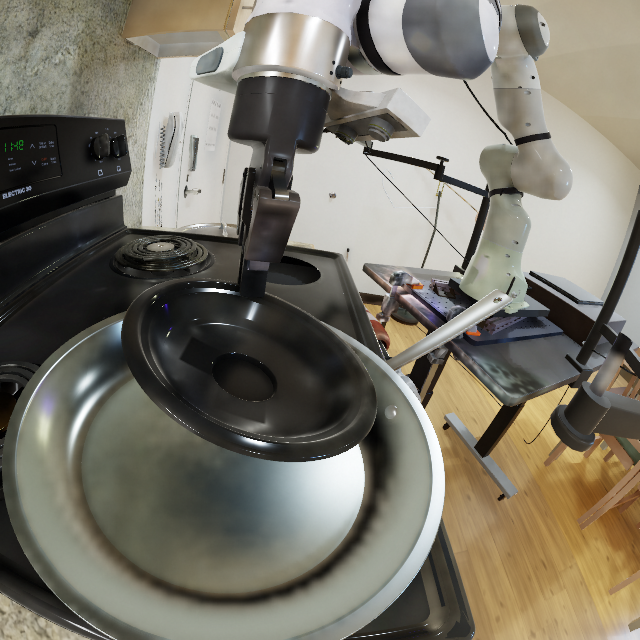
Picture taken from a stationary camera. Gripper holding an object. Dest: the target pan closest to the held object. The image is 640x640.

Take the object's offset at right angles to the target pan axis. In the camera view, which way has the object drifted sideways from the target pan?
To the right

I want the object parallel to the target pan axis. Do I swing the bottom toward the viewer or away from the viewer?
away

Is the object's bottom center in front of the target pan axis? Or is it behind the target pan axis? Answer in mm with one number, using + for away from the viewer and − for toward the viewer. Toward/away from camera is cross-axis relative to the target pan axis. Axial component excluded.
20.4

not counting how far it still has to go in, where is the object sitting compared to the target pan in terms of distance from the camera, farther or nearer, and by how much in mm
farther, 20.4 mm

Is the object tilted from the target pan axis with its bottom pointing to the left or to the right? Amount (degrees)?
left, 16°

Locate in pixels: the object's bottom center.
(242, 380)

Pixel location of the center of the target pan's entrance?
(224, 408)

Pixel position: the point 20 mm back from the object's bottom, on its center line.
(251, 359)

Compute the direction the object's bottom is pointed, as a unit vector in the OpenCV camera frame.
[-0.43, 0.83, 0.36]

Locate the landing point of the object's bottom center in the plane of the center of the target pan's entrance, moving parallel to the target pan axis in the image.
(242, 389)

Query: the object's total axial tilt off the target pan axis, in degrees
16°
